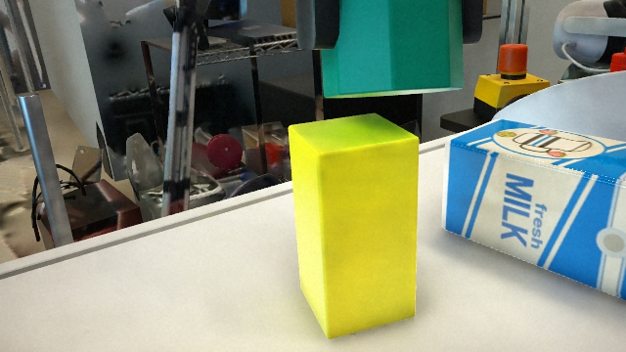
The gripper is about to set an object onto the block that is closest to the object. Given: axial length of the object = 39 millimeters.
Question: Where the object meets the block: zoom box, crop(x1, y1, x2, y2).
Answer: crop(170, 0, 520, 350)
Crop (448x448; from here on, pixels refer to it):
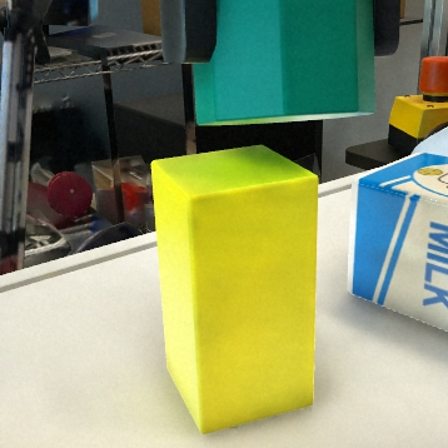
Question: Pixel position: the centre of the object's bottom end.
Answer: (284, 119)
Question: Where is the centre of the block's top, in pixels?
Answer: (229, 166)
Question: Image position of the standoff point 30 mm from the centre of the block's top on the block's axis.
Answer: (225, 28)
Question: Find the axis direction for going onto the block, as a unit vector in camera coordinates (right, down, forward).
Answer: [0.06, 0.92, 0.38]
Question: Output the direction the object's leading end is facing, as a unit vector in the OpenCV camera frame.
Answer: [0.06, 0.99, 0.12]
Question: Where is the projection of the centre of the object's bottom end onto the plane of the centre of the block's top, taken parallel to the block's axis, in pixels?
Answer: (284, 157)
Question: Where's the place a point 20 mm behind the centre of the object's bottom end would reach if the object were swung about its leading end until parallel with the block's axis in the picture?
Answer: (284, 28)
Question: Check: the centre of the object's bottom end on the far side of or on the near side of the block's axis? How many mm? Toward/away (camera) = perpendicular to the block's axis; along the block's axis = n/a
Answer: far side, 6.5 mm
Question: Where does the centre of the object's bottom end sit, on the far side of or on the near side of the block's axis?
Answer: far side
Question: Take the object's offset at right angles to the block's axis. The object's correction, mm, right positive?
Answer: -12.6 mm
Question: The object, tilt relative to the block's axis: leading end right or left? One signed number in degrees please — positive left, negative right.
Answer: -2
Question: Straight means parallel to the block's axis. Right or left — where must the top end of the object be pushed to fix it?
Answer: It must be pushed to the right.
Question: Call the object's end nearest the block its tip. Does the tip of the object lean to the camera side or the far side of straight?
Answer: It leans to the camera side, by 15°.
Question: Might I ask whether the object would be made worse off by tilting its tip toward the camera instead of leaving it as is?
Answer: Yes
